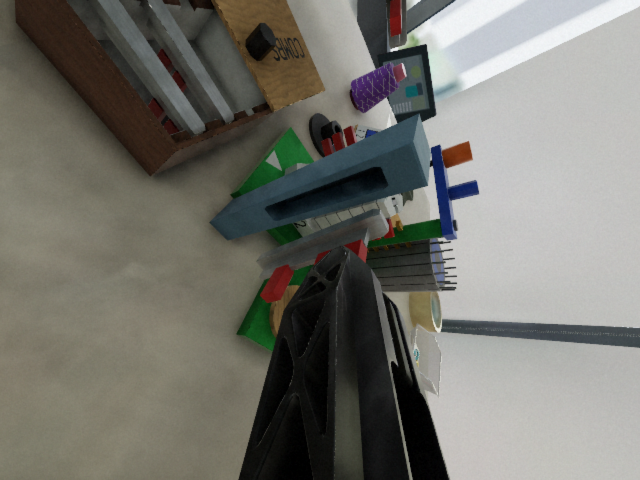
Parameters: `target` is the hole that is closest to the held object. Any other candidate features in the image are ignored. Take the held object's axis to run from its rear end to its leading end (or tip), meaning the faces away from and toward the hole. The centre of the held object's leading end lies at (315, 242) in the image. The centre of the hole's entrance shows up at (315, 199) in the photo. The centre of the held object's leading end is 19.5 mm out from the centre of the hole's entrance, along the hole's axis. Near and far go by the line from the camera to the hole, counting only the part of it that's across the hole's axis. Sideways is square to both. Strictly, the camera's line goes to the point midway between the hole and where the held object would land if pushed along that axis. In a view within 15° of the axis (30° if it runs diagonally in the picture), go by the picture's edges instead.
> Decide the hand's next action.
Tilt the held object's rear end 11° farther from the camera, pivoting on its leading end. Turn it 3° clockwise, as seen from its rear end. Move the held object 11.6 mm left and 10.5 mm closer to the camera. Then push it straight in.

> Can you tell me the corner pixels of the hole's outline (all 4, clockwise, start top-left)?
(263, 207), (379, 164), (389, 187), (274, 221)

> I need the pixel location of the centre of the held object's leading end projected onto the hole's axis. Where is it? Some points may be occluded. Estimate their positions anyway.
(302, 221)

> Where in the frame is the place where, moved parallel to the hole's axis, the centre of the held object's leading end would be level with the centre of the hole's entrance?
(326, 220)
